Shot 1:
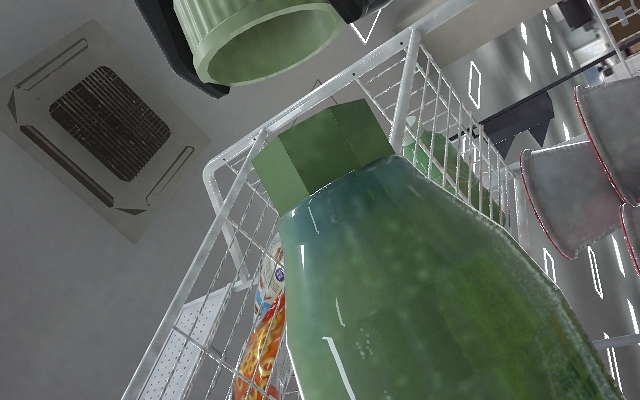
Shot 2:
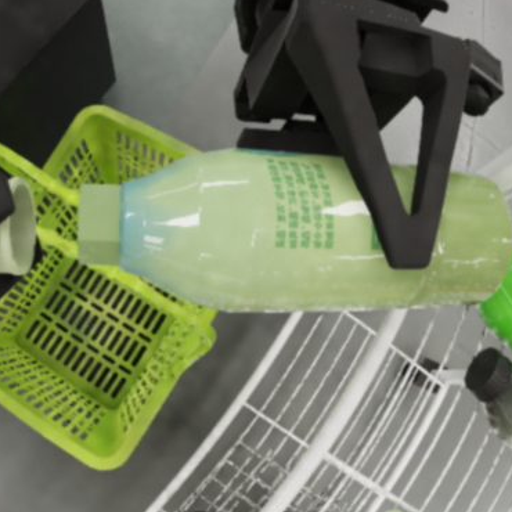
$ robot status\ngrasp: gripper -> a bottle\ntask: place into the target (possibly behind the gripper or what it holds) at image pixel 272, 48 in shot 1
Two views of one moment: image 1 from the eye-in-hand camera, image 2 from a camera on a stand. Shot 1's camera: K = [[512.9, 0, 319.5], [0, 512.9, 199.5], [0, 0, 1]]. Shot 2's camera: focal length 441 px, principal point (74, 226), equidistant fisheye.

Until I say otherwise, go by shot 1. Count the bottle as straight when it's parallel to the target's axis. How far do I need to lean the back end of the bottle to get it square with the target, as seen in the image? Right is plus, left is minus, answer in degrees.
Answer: -5°
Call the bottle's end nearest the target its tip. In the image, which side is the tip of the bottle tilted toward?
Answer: Left
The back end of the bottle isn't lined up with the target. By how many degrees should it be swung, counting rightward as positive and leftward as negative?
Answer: -5°
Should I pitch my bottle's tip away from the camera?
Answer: No.
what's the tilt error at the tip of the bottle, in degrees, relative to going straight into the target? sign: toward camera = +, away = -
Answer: -2°
